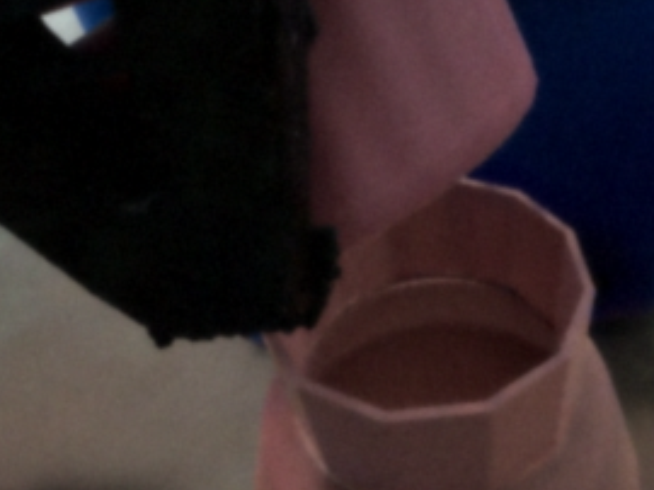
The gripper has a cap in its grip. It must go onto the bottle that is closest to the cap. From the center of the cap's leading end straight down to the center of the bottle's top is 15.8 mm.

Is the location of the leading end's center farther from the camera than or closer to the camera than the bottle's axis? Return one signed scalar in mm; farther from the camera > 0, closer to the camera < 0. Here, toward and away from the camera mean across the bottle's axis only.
2.4

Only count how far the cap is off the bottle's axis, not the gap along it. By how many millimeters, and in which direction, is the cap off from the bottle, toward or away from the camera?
2.4 mm away from the camera

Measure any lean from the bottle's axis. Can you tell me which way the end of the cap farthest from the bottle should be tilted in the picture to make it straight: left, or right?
Right

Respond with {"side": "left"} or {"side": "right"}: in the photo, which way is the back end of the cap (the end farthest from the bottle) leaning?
{"side": "left"}

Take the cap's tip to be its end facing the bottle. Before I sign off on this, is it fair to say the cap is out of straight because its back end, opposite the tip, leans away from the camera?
Yes

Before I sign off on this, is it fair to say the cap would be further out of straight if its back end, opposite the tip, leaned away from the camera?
Yes
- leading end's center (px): (349, 185)
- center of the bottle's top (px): (423, 274)
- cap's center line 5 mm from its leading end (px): (329, 151)
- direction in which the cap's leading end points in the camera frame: [0.45, 0.82, 0.37]
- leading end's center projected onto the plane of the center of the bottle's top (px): (366, 271)
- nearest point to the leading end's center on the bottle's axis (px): (414, 187)
